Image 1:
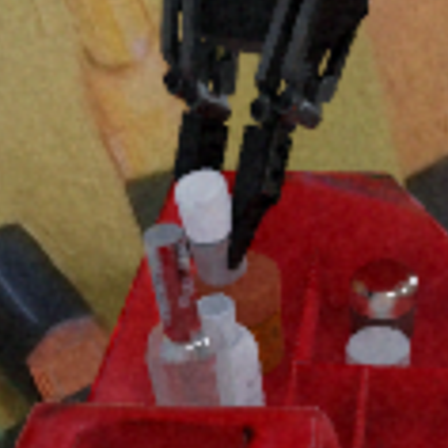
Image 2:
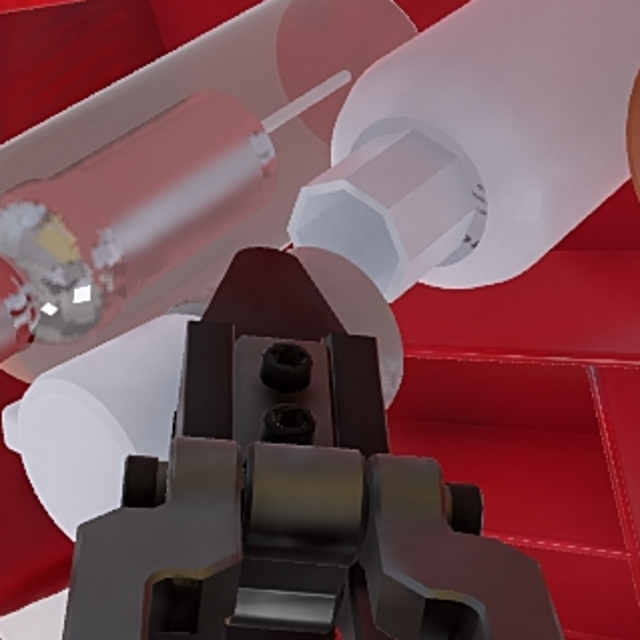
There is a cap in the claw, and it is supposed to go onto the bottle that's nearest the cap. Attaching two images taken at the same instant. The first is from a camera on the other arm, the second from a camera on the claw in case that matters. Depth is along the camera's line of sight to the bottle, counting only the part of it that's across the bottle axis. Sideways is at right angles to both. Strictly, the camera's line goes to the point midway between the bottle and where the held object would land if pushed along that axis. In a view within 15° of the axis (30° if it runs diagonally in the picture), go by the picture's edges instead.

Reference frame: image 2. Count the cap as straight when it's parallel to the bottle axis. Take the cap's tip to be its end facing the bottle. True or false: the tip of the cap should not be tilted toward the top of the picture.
False
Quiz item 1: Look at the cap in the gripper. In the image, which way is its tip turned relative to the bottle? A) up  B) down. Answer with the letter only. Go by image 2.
B
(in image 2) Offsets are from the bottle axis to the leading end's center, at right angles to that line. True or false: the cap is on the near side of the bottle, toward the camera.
True
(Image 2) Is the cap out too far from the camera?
No
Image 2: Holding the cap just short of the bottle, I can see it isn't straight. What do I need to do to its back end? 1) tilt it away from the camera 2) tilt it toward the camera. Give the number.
2
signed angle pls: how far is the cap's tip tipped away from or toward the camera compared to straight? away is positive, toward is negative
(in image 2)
-2°
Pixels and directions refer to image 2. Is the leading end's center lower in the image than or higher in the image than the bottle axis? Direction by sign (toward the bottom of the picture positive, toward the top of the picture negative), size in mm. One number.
8.2
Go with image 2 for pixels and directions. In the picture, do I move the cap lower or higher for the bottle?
Move it higher in the picture.
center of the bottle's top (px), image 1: [214, 305]
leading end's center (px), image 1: [223, 270]
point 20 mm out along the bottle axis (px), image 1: [208, 269]
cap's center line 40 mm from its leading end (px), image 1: [201, 194]
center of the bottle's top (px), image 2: [346, 245]
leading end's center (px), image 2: [332, 333]
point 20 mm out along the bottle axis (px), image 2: [263, 308]
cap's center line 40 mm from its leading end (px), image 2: [110, 455]
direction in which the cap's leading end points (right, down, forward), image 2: [0.69, -0.37, 0.63]
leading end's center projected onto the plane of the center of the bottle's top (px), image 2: [394, 282]
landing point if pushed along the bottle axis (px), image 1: [227, 298]
